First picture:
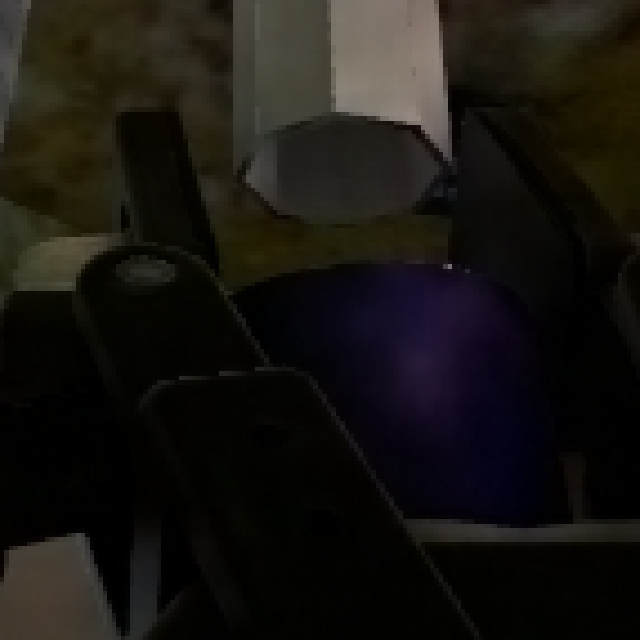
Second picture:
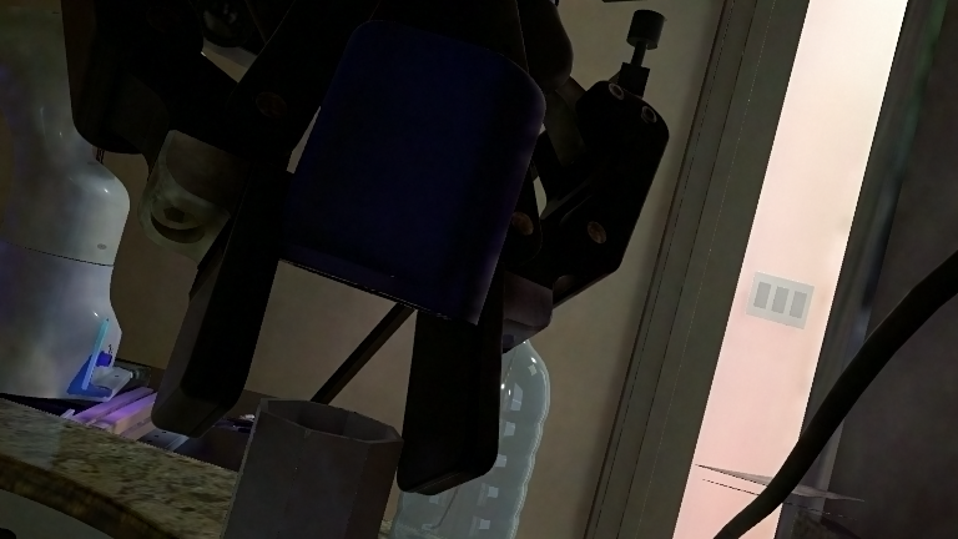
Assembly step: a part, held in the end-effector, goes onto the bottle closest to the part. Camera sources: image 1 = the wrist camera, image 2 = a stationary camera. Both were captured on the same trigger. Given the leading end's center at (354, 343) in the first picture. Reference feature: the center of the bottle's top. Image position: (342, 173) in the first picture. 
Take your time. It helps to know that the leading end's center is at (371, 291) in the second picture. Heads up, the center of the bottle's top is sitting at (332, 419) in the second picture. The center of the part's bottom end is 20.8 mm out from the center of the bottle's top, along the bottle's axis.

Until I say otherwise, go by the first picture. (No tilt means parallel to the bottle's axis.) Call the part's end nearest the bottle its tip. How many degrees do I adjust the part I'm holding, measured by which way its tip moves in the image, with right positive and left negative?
4°
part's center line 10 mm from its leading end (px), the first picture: (367, 435)
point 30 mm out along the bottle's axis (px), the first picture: (354, 427)
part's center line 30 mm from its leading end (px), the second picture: (434, 117)
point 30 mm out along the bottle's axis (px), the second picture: (384, 235)
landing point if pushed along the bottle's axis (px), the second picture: (334, 419)
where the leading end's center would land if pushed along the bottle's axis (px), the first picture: (345, 174)
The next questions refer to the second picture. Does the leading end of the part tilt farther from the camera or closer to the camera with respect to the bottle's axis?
closer
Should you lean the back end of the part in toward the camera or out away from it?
toward
